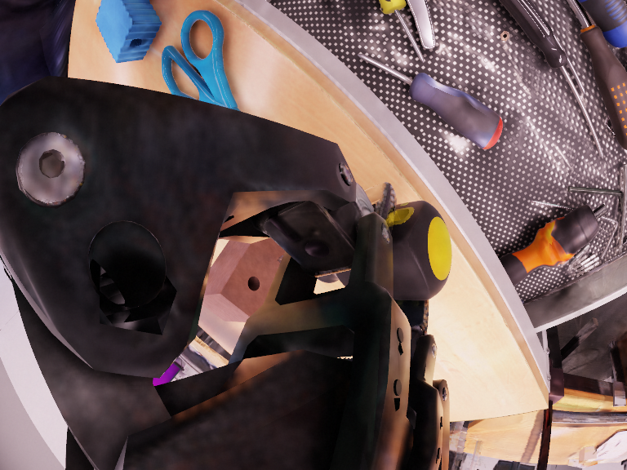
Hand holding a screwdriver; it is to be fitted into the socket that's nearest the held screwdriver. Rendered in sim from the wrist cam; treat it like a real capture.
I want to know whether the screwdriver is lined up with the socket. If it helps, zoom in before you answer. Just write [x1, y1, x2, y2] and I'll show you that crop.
[210, 210, 310, 310]
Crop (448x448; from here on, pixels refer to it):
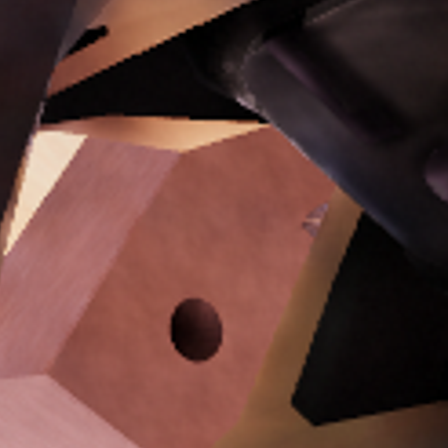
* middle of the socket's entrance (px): (196,330)
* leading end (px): (309,224)
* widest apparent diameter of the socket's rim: 66 px
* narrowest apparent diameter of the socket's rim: 53 px
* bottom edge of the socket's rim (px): (203,362)
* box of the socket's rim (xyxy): [169, 297, 222, 362]
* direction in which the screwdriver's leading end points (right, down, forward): [-0.65, 0.10, 0.75]
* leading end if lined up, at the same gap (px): (209,328)
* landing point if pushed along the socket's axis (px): (296,227)
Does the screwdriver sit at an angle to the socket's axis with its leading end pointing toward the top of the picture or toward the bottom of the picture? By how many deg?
Hard to tell from this view: probably between 30 degrees up and 0 degrees. I'd look again from closer, or from another side.
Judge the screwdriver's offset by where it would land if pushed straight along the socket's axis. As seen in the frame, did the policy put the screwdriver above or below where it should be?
Above
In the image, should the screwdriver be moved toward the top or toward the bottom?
Bottom
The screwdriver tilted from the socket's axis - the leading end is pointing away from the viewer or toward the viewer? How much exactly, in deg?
Unclear from this view: somewhere between 3 degrees toward and 27 degrees away. I'd look again from closer, or from another side.
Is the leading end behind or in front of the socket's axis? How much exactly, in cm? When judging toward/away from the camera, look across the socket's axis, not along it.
1.9 cm behind
